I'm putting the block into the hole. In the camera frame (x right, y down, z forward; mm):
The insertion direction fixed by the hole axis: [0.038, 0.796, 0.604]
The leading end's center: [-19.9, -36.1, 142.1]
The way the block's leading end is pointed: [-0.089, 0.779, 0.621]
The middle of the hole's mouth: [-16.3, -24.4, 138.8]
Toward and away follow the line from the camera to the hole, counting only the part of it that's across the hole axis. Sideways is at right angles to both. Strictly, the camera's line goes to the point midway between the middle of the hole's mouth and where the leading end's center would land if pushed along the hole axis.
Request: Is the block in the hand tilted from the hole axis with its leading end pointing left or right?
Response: Left
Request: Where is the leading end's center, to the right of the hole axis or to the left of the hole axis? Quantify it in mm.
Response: 1.8 mm left
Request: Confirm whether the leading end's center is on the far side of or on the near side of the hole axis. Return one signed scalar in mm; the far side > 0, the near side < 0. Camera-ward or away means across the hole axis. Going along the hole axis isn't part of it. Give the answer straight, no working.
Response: 10.1
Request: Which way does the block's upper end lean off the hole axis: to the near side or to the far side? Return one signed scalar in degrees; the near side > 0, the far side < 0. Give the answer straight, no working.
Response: 2.5
